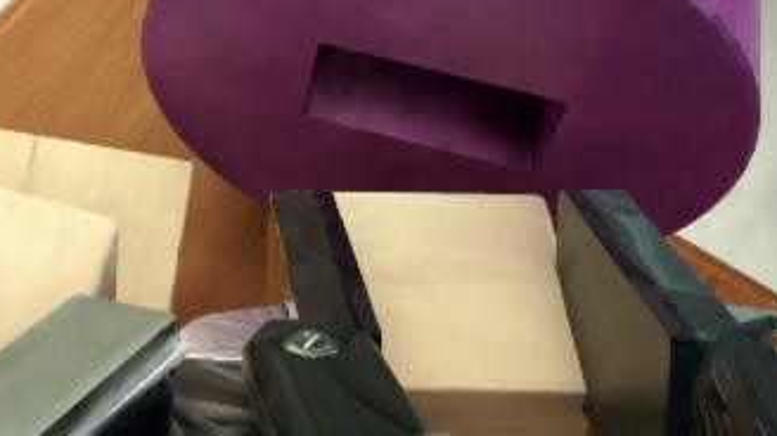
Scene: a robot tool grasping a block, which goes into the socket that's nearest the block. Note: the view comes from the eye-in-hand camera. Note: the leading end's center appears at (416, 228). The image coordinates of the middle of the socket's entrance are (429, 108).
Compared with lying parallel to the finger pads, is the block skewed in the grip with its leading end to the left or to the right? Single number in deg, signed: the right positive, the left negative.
0
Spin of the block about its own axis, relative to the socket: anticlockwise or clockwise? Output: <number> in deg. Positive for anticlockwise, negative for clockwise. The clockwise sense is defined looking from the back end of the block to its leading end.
4
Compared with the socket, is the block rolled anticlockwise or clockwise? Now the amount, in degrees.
4° anticlockwise
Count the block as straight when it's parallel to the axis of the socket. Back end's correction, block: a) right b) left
b
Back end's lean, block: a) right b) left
a
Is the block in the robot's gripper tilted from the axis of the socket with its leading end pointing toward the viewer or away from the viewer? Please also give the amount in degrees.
9° away
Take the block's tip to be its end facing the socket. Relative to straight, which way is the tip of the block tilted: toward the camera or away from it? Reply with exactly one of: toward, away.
away
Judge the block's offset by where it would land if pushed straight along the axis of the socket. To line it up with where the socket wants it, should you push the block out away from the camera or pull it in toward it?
Pull in
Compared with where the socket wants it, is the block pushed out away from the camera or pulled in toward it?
Pushed out
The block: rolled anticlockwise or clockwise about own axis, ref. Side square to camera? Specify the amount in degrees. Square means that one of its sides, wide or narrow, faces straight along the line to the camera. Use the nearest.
14° clockwise
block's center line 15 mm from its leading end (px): (434, 325)
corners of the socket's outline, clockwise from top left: (319, 42), (570, 102), (534, 173), (301, 114)
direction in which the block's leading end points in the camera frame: [0.03, -0.66, 0.75]
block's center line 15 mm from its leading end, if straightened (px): (398, 332)
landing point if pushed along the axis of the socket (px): (430, 143)
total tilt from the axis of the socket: 18°
